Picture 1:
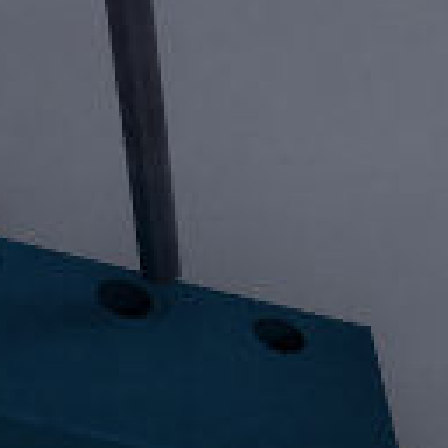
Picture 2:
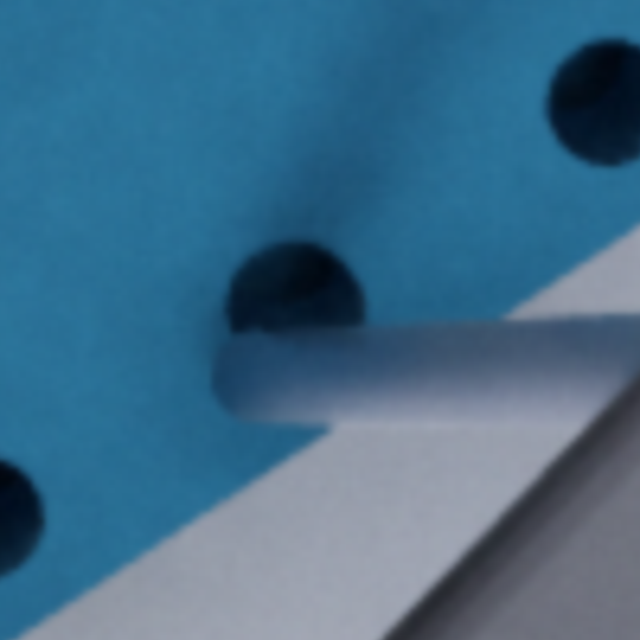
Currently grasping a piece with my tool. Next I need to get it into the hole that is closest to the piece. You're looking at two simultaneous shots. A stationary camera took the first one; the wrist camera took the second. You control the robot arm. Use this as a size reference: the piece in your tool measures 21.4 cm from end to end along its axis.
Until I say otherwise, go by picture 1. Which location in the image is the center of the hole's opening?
(124, 298)
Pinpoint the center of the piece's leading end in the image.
(161, 273)
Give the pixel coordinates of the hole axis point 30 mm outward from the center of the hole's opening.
(180, 123)
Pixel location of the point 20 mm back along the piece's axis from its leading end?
(148, 159)
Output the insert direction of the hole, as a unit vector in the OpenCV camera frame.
[-0.23, 0.81, 0.54]
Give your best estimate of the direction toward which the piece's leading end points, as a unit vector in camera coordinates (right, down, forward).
[0.13, 0.79, 0.60]
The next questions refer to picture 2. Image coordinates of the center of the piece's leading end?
(255, 377)
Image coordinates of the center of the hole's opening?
(297, 309)
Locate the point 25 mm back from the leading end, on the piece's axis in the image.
(387, 363)
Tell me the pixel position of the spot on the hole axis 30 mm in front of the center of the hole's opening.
(332, 429)
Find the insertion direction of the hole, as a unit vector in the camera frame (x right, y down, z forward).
[-0.24, -0.18, 0.95]
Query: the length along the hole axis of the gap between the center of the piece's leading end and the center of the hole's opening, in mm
5.1 mm
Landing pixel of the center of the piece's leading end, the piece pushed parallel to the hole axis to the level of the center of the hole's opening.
(251, 357)
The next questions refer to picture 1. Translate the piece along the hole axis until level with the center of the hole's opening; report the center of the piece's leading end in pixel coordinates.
(152, 300)
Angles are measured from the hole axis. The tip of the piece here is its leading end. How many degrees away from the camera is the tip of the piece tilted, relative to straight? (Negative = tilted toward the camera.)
8°
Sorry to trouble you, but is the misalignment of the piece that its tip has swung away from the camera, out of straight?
Yes
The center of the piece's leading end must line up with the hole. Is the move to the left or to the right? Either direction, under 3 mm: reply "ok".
Left
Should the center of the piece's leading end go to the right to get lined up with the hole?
No
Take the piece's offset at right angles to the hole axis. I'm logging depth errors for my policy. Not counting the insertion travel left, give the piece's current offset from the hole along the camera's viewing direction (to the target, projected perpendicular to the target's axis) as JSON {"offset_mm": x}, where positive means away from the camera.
{"offset_mm": 1.7}
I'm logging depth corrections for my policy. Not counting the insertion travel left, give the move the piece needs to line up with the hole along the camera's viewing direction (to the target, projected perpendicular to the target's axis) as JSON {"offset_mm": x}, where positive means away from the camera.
{"offset_mm": -1.7}
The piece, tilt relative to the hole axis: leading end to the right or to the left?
Right
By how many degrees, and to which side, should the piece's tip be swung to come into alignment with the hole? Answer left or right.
20 degrees, left
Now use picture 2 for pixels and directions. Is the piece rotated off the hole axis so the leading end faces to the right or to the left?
Left
